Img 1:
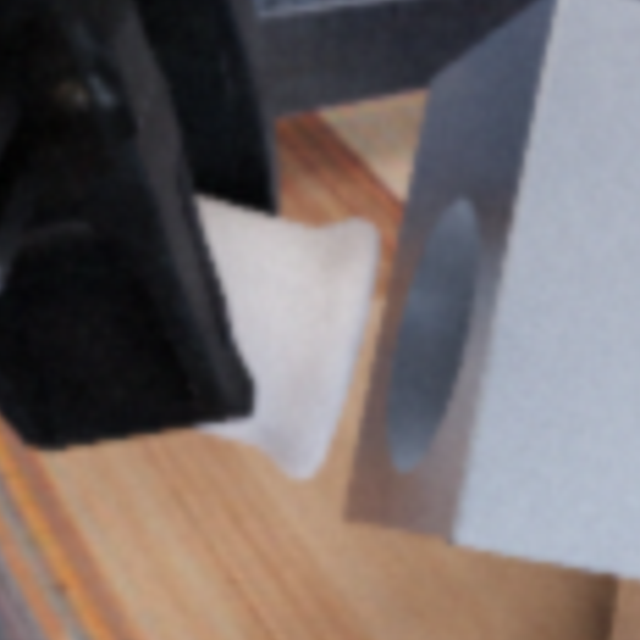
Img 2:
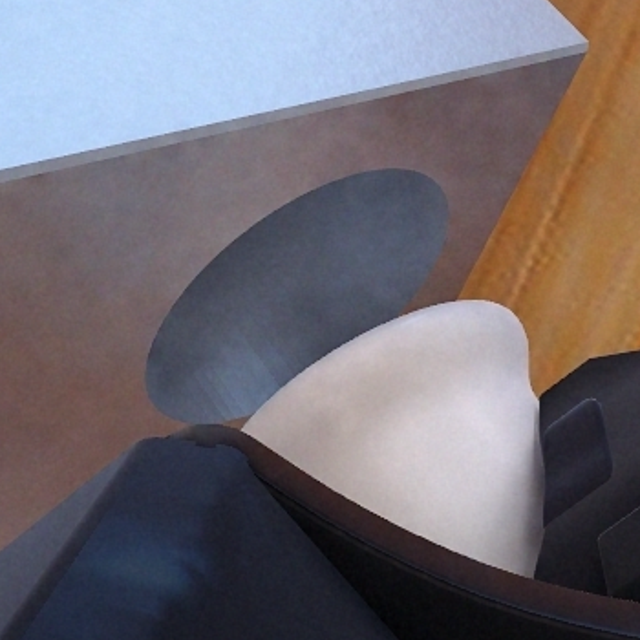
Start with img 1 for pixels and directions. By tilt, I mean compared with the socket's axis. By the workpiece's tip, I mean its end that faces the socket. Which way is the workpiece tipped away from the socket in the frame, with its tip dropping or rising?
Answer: dropping
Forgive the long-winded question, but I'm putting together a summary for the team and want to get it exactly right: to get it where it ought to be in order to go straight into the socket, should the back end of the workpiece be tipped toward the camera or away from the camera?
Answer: Toward
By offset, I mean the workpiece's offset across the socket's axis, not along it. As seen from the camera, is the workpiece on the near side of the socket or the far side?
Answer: far
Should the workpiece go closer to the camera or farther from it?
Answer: Closer
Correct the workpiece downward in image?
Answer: No
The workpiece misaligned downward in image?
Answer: Yes
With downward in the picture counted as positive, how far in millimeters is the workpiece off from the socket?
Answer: +4.1 mm
